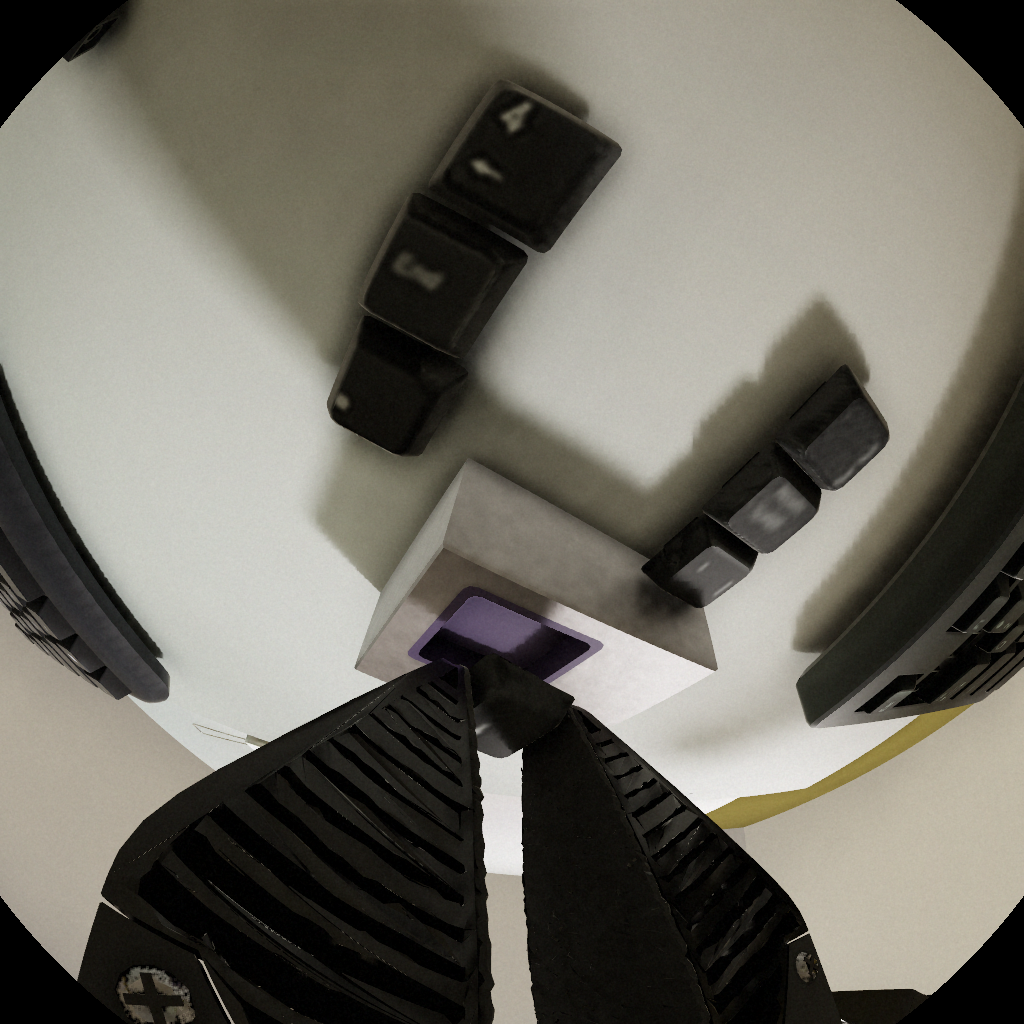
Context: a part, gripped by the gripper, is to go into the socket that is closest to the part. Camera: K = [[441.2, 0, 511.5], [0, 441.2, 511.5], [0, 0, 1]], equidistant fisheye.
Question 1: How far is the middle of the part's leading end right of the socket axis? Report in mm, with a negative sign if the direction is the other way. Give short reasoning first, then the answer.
Leading end at (497, 680), socket at (500, 652)
Gap along the axis ≈ 6.8 mm
Pushed straight in, it lands at (501, 647)
Its miss has a component of 0.7 px right
Scale that way ≈ 5.63 px/mm
Offset = 0.7 / 5.63 = 0.1 mm
=> 0.1
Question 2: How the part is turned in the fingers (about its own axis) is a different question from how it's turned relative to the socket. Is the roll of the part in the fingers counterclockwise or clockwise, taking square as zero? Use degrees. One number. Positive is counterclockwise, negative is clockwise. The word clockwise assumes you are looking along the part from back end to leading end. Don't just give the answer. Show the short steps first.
Across its leading end, its midline runs from (474, 668) to (519, 692)
Square in the fingers, that would run from (471, 671) to (522, 689)
So it's rolled about 10° clockwise
=> -10
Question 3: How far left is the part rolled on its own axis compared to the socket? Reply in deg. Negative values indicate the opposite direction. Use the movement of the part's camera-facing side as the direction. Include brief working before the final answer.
Across its leading end, its midline runs from (474, 668) to (519, 692)
Matched to the socket, that would run from (471, 670) to (522, 689)
So it's rolled about 9° right
=> -9
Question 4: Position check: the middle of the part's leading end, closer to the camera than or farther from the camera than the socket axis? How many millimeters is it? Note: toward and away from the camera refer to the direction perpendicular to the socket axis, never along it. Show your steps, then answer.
Leading end at (497, 680), socket at (500, 652)
Gap along the axis ≈ 6.8 mm
Pushed straight in, it lands at (501, 647)
Its miss has a component of 4.9 px closer to the camera
Scale that way ≈ 2.97 px/mm
Offset = 4.9 / 2.97 = 1.6 mm
=> 1.6 mm closer
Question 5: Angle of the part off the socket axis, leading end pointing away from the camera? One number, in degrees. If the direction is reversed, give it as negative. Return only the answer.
12
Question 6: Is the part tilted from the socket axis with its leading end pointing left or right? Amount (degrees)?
6 degrees left
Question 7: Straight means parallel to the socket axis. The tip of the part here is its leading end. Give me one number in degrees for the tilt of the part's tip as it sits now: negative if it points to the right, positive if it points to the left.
+6°
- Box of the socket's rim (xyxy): [415, 593, 594, 694]
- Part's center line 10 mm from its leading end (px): (498, 729)
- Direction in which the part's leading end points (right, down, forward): [-0.04, -0.46, 0.89]
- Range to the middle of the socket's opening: 8.0 cm
